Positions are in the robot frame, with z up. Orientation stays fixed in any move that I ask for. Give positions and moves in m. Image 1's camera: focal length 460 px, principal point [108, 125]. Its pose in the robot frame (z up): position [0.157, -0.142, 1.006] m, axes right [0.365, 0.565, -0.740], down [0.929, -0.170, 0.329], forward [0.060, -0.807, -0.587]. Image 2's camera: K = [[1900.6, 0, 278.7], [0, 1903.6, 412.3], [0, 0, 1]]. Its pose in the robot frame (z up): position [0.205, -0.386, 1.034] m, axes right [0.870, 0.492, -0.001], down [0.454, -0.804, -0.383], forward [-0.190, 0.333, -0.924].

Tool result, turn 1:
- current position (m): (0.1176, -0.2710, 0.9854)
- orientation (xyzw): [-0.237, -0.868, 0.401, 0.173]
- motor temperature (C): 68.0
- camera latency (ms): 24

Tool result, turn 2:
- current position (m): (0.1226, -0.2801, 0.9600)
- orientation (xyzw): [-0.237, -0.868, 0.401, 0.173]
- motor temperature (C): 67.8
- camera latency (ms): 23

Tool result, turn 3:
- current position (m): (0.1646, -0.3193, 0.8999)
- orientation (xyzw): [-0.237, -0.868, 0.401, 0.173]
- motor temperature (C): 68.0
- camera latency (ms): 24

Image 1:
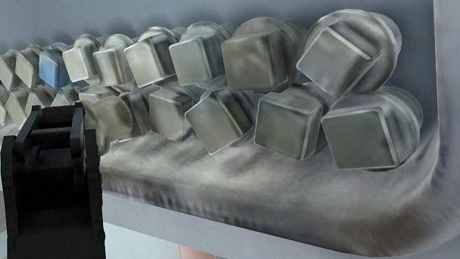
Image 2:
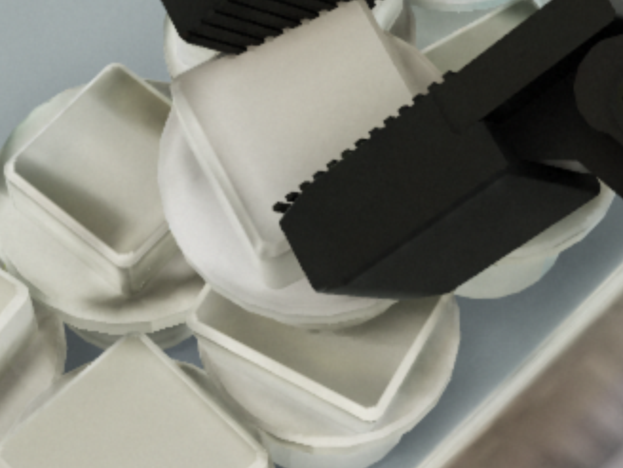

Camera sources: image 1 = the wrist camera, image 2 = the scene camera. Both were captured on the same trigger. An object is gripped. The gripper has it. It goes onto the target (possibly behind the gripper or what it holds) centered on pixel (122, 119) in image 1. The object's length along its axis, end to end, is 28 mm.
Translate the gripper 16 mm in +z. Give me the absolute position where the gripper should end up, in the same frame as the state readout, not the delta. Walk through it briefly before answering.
Now at (0.1646, -0.3193, 0.8999)
Move by (0.0000, 0.0000, 0.0160)
x: 0.1646 + 0.0000 = 0.1646
y: -0.3193 + 0.0000 = -0.3193
z: 0.8999 + 0.0160 = 0.9159
Answer: (0.1646, -0.3193, 0.9159)
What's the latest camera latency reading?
24 ms
